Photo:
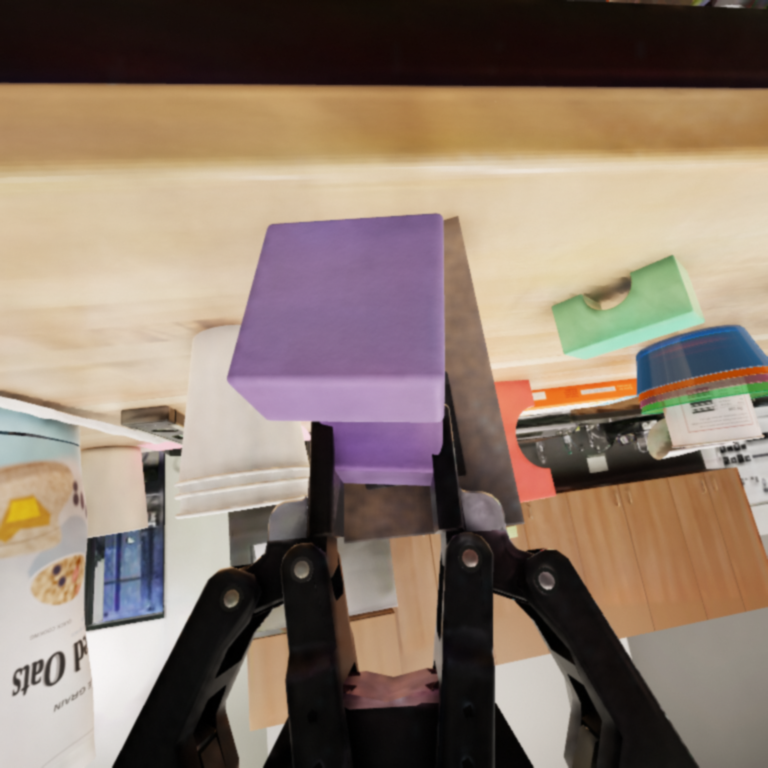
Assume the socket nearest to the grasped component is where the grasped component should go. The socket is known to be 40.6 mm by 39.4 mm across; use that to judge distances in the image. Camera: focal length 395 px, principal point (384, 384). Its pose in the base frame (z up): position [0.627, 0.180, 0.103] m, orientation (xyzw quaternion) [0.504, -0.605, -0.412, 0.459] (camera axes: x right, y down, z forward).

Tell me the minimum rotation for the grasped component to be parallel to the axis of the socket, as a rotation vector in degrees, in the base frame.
[3, -14, 11]

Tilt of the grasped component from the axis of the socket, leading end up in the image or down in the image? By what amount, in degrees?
down, 15°

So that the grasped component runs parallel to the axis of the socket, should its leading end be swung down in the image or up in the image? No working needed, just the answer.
up

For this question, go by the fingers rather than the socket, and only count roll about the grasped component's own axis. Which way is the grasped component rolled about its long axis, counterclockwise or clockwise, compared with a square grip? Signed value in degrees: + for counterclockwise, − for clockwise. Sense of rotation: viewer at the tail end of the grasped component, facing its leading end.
-6
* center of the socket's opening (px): (406, 430)

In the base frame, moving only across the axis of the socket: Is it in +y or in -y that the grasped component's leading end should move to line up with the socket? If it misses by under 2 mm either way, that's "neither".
-y
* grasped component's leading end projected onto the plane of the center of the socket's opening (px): (399, 433)

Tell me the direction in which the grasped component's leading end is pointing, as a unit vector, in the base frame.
[-0.97, -0.03, 0.24]
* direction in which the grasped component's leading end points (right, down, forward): [0.13, 0.45, 0.88]
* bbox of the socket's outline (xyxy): [353, 370, 466, 490]

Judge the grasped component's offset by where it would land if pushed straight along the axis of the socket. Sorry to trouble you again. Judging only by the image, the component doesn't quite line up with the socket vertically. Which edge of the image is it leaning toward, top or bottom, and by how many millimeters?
Bottom, 1.1 mm
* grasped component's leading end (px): (388, 430)
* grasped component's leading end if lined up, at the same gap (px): (396, 426)

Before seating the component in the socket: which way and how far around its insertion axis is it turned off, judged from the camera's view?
clockwise 9°

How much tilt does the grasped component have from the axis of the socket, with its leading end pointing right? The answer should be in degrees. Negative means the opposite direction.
-8

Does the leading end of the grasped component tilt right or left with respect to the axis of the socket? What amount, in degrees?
left, 8°

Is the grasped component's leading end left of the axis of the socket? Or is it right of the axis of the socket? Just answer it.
left
